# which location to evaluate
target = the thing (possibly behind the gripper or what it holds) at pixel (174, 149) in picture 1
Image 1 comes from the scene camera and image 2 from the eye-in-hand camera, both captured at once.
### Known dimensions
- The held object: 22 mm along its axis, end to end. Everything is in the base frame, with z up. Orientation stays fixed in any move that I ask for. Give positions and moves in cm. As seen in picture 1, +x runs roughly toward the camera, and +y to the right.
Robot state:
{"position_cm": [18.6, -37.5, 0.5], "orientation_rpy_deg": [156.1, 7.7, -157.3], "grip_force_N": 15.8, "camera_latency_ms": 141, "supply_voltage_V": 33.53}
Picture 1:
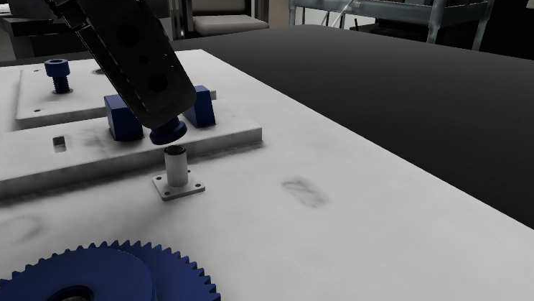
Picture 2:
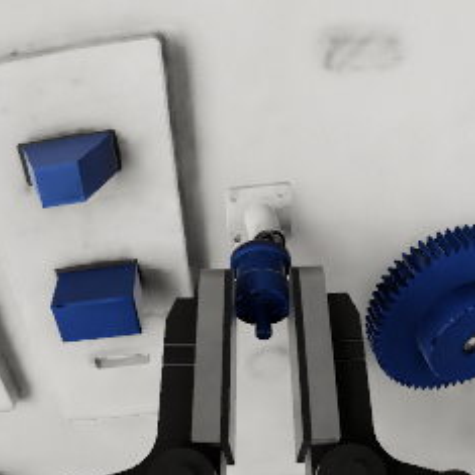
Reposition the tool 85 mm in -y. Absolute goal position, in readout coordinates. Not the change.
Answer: [18.6, -46.0, 0.5]
